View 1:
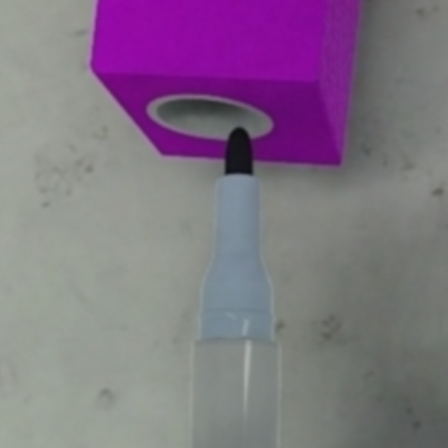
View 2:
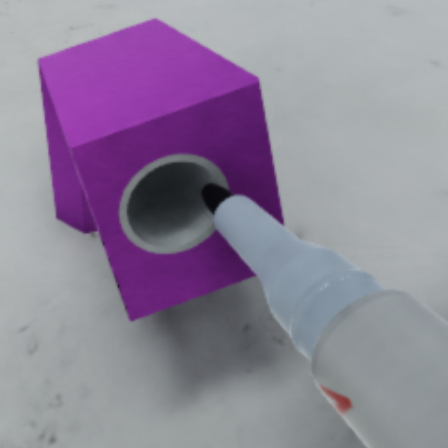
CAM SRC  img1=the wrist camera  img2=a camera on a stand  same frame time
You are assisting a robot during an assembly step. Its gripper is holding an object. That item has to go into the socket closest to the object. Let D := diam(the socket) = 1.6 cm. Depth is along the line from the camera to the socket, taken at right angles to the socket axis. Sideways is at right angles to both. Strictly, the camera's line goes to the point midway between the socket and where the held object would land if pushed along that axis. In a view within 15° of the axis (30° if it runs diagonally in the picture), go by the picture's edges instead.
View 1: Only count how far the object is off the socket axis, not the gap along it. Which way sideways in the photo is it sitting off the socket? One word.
right

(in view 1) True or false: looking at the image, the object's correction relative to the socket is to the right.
False

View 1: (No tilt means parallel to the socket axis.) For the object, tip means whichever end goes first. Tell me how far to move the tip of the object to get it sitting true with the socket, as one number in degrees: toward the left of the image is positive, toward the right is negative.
-6°

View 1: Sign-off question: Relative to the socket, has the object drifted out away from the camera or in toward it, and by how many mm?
In toward the camera, 3.8 mm

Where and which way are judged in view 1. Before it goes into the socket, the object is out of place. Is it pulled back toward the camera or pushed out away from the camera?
Pulled back
